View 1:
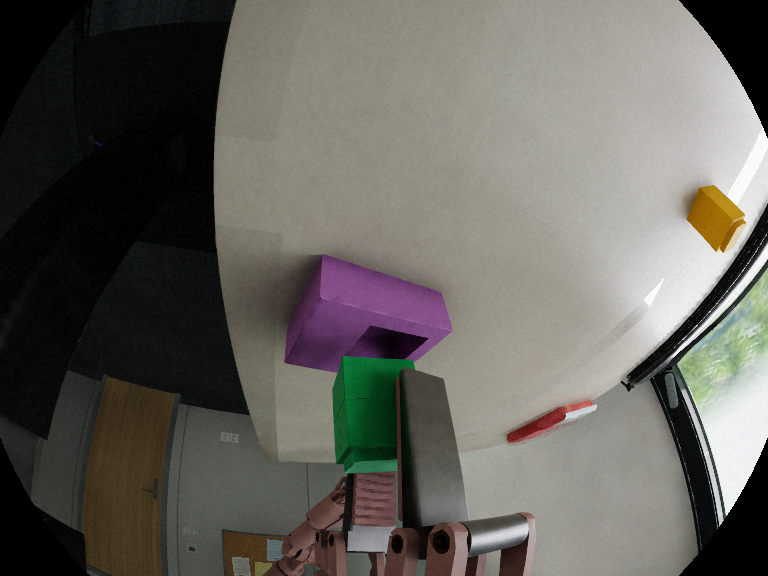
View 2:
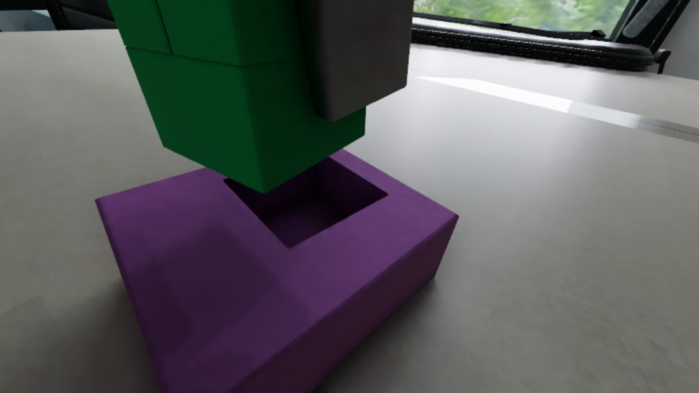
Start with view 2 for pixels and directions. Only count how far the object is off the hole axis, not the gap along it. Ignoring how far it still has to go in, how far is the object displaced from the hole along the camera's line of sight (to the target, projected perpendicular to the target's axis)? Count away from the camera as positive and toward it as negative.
-5.0 mm
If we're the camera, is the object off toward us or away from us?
toward us
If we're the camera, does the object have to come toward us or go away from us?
away from us
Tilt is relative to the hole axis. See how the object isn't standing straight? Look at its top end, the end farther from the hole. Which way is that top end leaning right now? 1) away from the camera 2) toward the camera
1
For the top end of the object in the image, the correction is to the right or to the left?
right
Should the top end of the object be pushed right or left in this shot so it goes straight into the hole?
Right.
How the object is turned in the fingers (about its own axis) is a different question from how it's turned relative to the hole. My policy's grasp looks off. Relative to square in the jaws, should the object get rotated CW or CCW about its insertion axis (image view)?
CW
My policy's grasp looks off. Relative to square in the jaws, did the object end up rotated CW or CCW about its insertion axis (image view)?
CCW
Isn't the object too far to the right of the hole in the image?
No
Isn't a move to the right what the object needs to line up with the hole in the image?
Yes
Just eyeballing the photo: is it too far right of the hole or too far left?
It's too far left.
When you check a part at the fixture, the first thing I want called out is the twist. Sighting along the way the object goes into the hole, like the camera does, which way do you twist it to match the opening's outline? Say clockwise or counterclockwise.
clockwise
